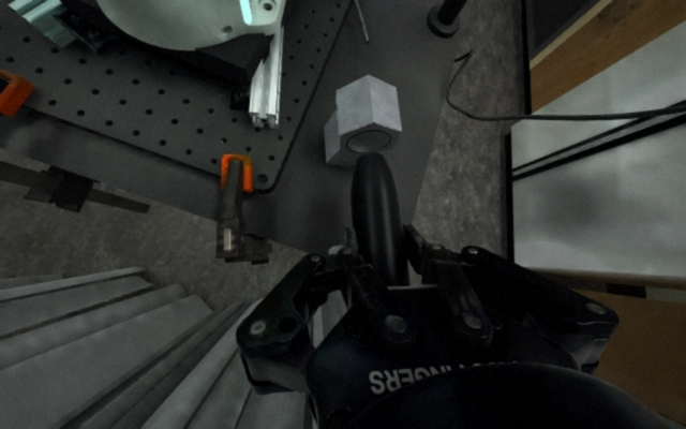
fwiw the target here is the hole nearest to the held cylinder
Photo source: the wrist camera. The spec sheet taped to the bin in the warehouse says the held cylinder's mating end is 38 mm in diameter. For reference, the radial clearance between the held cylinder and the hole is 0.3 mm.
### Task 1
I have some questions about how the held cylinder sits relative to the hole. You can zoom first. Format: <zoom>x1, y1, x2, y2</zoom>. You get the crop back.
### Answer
<zoom>280, 30, 540, 290</zoom>
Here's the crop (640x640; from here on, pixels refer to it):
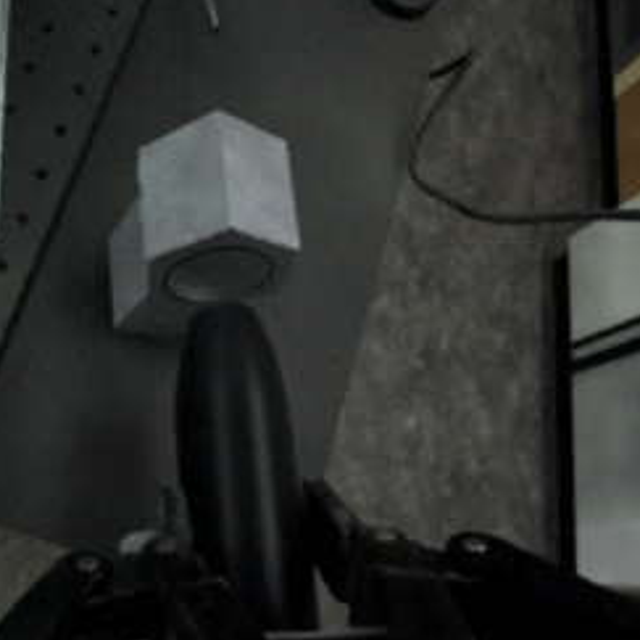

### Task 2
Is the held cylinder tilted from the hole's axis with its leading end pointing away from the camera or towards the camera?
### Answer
away

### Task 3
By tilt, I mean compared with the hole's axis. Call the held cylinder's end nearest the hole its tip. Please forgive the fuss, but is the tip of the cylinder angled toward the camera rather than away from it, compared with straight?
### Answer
No

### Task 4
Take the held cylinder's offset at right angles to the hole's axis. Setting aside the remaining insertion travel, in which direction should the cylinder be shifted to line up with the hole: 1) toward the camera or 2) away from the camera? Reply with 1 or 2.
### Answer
2

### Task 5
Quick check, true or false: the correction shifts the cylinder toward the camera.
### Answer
False

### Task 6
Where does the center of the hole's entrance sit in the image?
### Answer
(218, 278)

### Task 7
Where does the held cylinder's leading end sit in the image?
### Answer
(222, 318)

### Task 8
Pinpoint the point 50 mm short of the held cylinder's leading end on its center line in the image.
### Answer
(236, 455)

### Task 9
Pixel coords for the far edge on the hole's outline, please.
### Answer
(220, 300)

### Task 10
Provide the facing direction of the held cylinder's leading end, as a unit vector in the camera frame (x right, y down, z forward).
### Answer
[-0.06, -0.96, 0.27]

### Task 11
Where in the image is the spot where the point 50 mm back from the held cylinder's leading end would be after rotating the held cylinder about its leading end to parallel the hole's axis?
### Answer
(236, 458)

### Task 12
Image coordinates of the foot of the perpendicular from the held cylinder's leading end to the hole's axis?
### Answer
(223, 335)

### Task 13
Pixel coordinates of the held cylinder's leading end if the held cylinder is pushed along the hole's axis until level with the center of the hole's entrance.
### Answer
(215, 257)
